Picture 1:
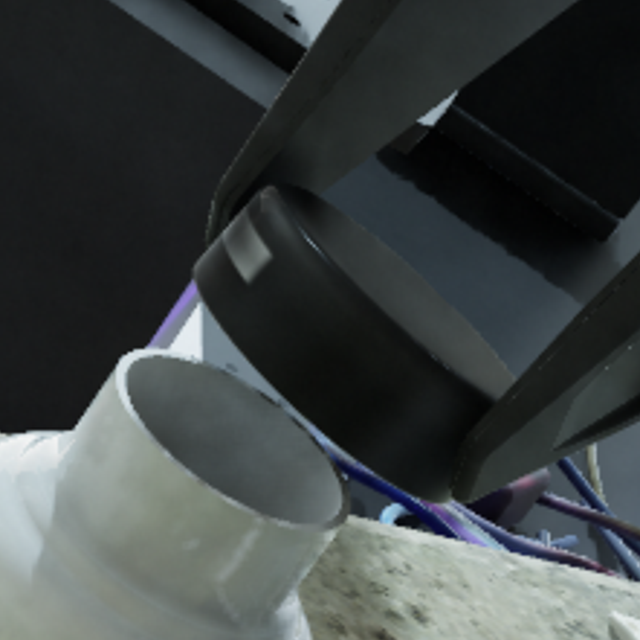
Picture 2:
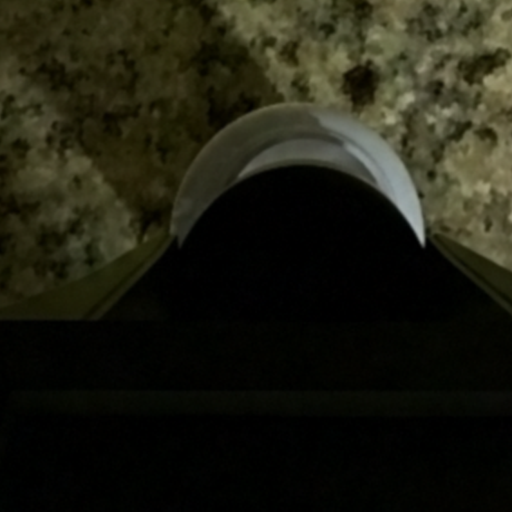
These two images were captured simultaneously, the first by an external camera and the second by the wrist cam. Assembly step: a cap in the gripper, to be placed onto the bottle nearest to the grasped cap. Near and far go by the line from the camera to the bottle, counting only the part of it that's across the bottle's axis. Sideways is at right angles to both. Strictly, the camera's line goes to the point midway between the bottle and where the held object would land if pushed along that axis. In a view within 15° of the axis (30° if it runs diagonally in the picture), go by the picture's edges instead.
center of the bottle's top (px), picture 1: (234, 437)
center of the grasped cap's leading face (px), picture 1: (321, 384)
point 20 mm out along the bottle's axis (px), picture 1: (329, 302)
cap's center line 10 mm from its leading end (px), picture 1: (379, 321)
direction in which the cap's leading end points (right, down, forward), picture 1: [-0.64, 0.71, 0.29]
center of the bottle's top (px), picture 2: (306, 225)
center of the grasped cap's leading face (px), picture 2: (301, 288)
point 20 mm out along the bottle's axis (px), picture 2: (314, 218)
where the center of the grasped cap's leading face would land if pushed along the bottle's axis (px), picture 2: (298, 288)
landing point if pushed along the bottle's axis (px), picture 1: (284, 435)
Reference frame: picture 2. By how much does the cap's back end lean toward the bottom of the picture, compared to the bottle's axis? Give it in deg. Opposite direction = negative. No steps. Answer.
+12
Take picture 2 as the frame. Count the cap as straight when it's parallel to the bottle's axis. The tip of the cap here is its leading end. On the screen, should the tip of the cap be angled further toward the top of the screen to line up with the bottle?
No
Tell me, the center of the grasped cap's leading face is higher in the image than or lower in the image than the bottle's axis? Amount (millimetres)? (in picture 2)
lower, 9.9 mm
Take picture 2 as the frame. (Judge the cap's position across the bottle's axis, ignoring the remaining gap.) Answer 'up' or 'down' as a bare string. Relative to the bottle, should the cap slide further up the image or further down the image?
up
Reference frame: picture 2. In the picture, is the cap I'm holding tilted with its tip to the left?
No
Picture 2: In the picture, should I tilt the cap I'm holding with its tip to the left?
Yes
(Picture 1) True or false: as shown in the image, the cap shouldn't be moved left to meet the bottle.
False
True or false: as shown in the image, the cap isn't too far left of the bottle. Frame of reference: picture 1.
True
